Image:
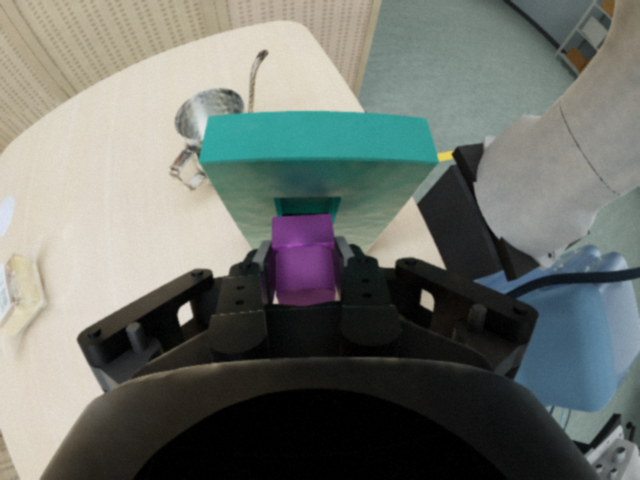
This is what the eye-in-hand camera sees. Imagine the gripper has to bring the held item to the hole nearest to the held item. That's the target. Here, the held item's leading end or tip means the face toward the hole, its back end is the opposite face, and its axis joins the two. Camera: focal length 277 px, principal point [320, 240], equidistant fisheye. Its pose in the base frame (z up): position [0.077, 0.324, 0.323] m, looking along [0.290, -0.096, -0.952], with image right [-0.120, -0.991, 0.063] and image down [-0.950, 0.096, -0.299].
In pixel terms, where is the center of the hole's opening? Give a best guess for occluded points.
[306, 220]

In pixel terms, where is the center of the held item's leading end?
[303, 246]

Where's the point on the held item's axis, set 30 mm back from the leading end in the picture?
[306, 293]

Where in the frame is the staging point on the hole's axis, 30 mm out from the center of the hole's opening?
[307, 267]

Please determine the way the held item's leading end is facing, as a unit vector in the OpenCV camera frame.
[-0.07, -0.85, 0.52]

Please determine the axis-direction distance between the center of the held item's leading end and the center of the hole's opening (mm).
18 mm

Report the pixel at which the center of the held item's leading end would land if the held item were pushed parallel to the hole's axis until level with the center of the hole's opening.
[303, 219]

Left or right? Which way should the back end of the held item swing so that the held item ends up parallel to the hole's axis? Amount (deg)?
Left, 1°

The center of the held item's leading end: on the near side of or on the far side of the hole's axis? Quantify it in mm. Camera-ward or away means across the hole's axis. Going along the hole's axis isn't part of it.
Near side, 3 mm

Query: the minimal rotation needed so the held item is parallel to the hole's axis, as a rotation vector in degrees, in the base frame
[-1, -14, -1]

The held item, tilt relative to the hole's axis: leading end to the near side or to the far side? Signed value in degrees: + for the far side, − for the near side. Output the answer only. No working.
14

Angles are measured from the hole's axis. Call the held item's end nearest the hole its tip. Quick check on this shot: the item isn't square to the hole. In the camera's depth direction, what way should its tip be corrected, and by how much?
Toward the camera, 14°

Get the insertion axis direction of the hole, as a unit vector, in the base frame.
[1.00, -0.08, 0.00]

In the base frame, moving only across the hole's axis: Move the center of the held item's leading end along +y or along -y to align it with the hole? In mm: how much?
-y, 2 mm

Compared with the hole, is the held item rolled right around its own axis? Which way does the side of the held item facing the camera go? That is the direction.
No

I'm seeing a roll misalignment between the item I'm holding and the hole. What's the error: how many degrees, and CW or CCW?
2° CCW

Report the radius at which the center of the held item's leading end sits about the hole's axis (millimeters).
4 mm
